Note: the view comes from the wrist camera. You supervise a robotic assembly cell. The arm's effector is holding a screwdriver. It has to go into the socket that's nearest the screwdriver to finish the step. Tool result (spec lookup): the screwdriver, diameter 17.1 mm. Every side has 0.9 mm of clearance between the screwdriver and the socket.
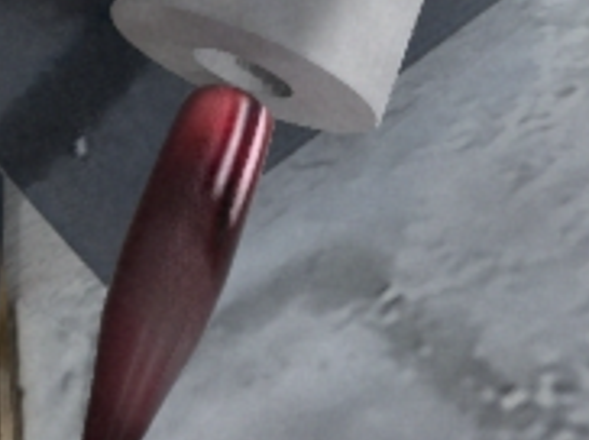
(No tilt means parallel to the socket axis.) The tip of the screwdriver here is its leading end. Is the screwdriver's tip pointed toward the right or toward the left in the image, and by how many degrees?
Toward the left, 2°

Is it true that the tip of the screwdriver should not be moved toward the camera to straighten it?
No

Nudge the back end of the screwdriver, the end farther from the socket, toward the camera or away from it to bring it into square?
Away from it

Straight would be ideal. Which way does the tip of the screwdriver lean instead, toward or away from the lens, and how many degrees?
Away from the lens, 20°
